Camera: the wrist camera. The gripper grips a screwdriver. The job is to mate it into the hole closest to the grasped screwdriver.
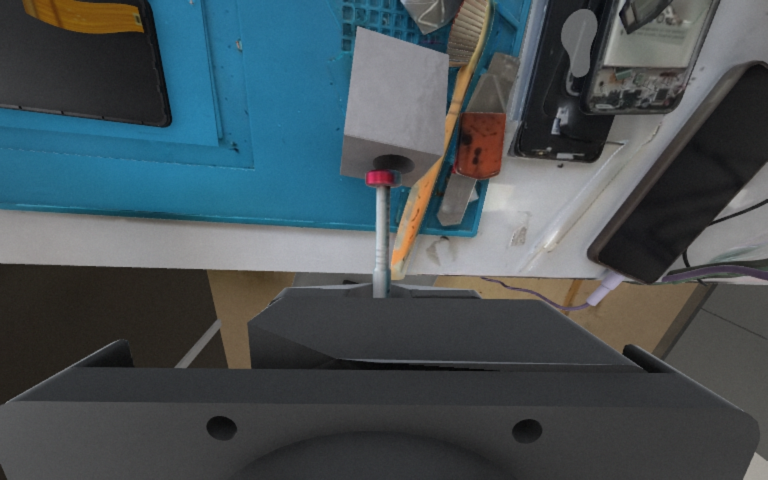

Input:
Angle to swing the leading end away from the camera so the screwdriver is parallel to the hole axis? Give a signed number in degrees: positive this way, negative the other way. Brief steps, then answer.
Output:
If it were straight, the screwdriver would be seen about 66° from end-on
It's seen about 79° from end-on
Its rear end leans 79 - 66 = 13° away from the camera, so its leading end points towards the camera
So: 13
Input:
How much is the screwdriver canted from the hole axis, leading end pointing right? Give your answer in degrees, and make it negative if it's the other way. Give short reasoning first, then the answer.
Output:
Leading end at (383, 172)
50 mm back along its center line: (382, 263)
If it were straight, that would be at (374, 264)
The difference has a component of 7.0 px right
At about 1.86 px/mm, that's 7.0 / 1.86 = 3.8 mm
Its rear end leans asin(3.8 / 50) = 4° that way, so its leading end points left
So: -4
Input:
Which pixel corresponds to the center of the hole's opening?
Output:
(393, 165)
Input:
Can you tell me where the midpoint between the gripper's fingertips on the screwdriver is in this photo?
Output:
(381, 293)
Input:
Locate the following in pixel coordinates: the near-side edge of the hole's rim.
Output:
(395, 154)
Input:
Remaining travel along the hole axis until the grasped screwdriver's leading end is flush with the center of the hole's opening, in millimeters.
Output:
3.9 mm
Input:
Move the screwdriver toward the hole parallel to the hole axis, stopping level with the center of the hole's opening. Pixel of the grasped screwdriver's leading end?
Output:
(384, 166)
